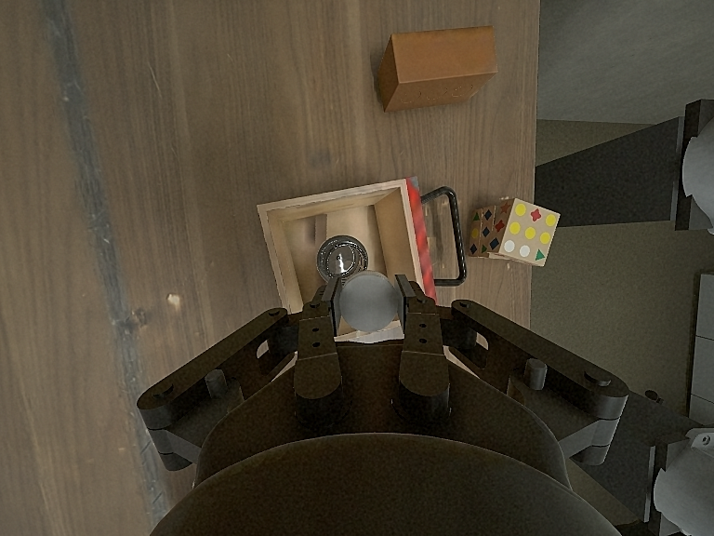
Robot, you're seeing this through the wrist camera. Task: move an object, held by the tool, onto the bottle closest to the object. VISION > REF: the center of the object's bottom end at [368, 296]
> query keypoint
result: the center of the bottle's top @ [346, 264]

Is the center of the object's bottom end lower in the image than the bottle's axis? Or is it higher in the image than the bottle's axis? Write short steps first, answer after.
Leading end at [368, 296], bottle at [346, 264]
Gap along the axis ≈ 25.5 mm
Pushed straight on, it lands at [361, 289]
Its miss has a component of 25.5 px toward the bottom of the picture
Scale that way ≈ 1.27 px/mm
Offset = 25.5 / 1.27 = 20.1 mm
Answer: Lower
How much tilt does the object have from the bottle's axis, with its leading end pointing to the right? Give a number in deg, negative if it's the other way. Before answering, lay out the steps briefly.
Leading end at [368, 296]
10 mm back along its center line: [368, 300]
If it were straight, that would be at [371, 300]
The difference has a component of 3.0 px to the left
At about 1.52 px/mm, that's 3.0 / 1.52 = 2.0 mm
Its tail end leans asin(2.0 / 10) = 12° that way, so its leading end points to the right
Answer: +12
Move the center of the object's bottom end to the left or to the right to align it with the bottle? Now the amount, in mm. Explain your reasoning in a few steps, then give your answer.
Leading end at [368, 296], bottle at [346, 264]
Gap along the axis ≈ 25.5 mm
Pushed straight on, it lands at [361, 289]
Its miss has a component of 14.5 px to the right
Scale that way ≈ 1.27 px/mm
Offset = 14.5 / 1.27 = 11.4 mm
Answer: Left, 11.4 mm
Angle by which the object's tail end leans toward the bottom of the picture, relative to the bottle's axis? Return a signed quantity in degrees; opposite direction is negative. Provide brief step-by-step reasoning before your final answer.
Leading end at [368, 296]
10 mm back along its center line: [368, 300]
If it were straight, that would be at [371, 300]
The difference has a component of 0.2 px toward the bottom of the picture
At about 1.53 px/mm, that's 0.2 / 1.53 = 0.1 mm
Its tail end leans asin(0.1 / 10) = 1° that way, so its leading end points toward the top of the picture
Answer: +1
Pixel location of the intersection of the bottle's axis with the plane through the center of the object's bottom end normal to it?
[351, 267]
